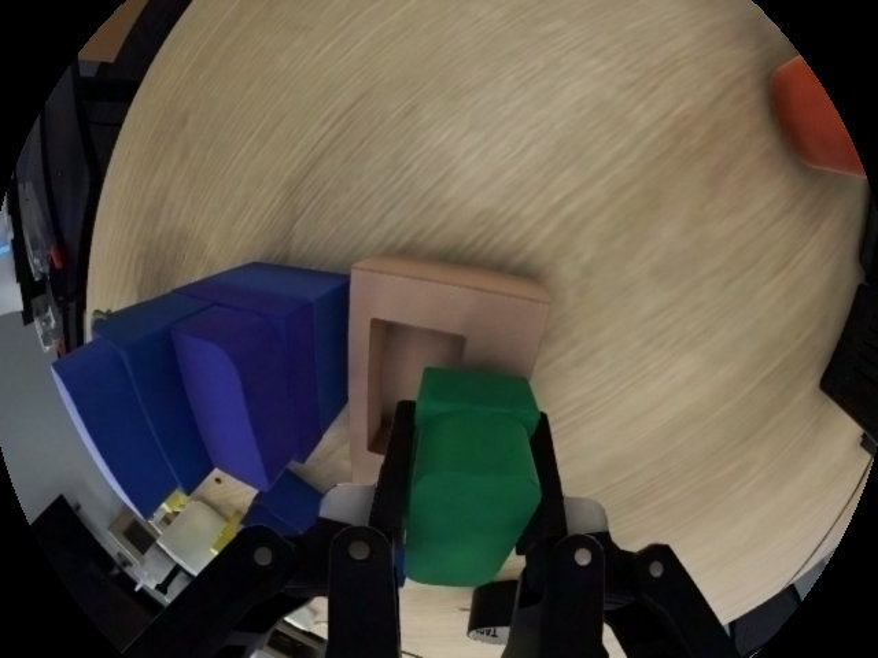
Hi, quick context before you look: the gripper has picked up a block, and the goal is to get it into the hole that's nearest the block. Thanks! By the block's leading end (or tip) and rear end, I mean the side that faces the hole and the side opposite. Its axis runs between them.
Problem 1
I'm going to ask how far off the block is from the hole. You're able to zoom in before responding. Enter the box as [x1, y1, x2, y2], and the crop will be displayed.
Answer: [360, 220, 770, 630]
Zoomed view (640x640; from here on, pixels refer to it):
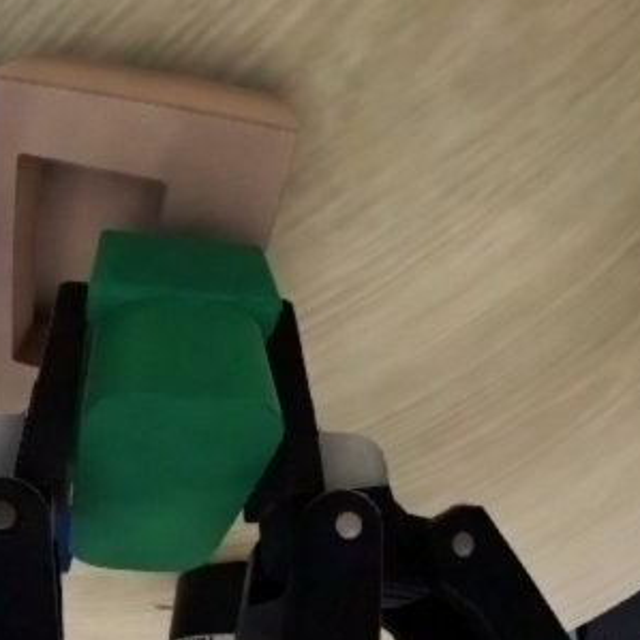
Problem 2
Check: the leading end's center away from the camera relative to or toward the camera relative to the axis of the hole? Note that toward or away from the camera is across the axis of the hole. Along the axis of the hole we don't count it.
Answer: away
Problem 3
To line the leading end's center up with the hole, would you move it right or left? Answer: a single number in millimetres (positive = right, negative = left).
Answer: -23.1
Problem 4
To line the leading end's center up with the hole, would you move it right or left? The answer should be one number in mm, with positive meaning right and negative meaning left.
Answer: -23.1
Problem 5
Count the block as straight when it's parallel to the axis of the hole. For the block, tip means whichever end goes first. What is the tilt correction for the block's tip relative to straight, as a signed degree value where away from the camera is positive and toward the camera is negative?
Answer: -2°
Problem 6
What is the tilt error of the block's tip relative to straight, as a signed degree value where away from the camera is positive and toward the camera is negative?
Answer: +2°
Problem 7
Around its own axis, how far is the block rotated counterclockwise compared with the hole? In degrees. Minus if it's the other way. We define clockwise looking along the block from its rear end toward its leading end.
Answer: 2
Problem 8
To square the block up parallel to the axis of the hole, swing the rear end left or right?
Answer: left
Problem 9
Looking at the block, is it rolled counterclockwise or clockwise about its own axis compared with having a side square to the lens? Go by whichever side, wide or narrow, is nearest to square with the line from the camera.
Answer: clockwise
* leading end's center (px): (159, 358)
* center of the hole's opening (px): (76, 287)
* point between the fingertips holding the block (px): (170, 322)
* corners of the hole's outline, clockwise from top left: (17, 151), (167, 181), (124, 389), (11, 360)
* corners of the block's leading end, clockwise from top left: (100, 226), (264, 245), (200, 445), (80, 434)
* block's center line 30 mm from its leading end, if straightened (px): (138, 468)
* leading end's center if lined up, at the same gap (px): (60, 322)
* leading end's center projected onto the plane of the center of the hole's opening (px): (165, 320)
